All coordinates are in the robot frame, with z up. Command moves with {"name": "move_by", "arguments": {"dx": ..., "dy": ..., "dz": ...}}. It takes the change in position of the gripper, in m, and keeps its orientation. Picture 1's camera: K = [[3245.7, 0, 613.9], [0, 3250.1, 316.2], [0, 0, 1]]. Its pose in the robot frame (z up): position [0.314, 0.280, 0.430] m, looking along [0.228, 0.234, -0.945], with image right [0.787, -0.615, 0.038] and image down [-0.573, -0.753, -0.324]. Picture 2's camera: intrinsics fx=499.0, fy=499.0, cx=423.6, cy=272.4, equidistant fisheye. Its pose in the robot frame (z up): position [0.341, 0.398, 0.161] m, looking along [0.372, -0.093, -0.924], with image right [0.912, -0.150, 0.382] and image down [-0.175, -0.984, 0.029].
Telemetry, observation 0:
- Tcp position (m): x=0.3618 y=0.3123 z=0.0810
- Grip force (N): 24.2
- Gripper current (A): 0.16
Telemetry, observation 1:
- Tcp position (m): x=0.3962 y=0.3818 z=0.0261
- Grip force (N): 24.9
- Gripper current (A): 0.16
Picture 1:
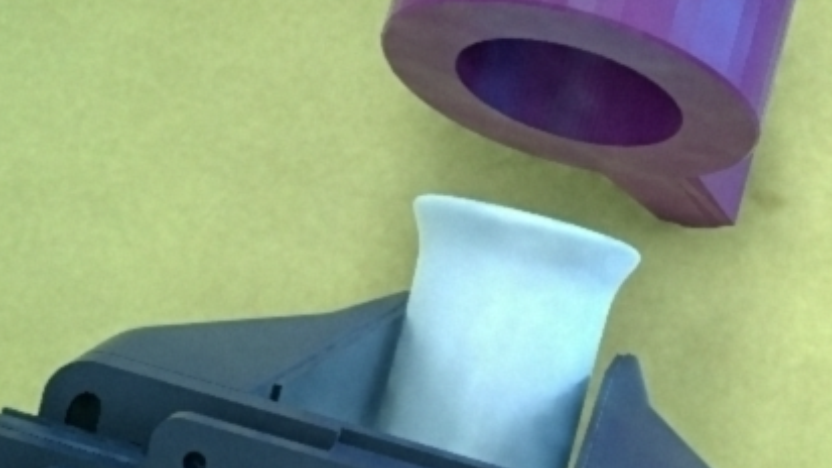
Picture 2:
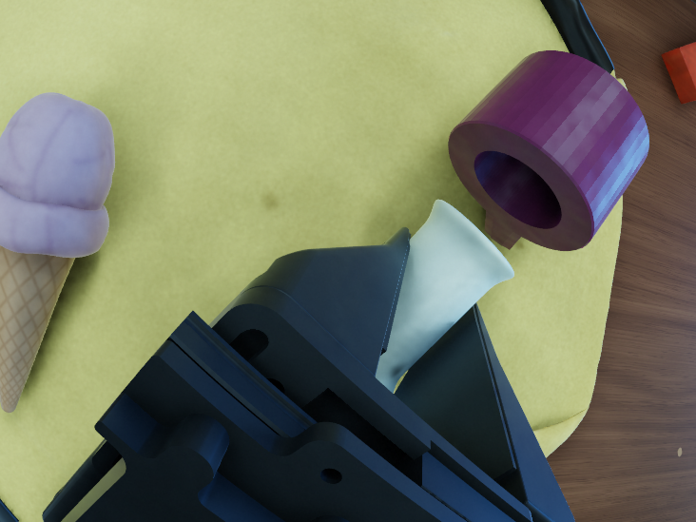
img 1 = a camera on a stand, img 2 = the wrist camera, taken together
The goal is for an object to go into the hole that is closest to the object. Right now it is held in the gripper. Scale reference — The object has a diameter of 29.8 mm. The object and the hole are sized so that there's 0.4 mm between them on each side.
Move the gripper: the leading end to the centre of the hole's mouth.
{"name": "move_by", "arguments": {"dx": 0.0149, "dy": 0.0110, "dz": 0.0003}}
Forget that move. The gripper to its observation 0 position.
{"name": "move_by", "arguments": {"dx": -0.0344, "dy": -0.0695, "dz": 0.0549}}
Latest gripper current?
0.16 A
